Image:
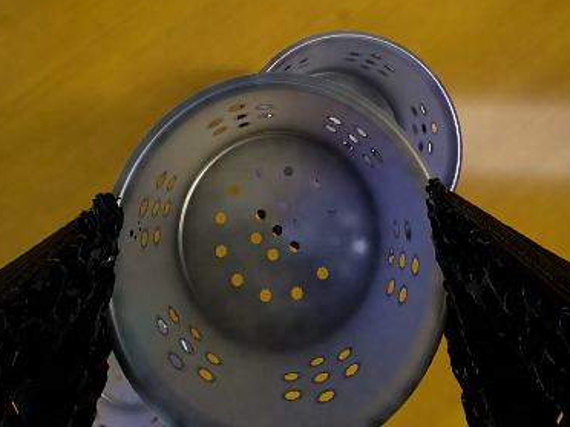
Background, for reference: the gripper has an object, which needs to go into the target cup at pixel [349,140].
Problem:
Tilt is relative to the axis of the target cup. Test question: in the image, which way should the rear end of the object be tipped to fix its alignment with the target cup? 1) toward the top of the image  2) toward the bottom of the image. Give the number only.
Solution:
2
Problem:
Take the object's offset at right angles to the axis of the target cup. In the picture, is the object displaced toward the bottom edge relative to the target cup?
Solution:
Yes
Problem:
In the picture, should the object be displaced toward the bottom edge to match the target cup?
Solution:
No
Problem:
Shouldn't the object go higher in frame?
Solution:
Yes
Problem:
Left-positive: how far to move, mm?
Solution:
-23 mm
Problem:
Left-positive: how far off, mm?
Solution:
23 mm
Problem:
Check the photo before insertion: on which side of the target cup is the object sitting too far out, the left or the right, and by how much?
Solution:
The left, 23 mm
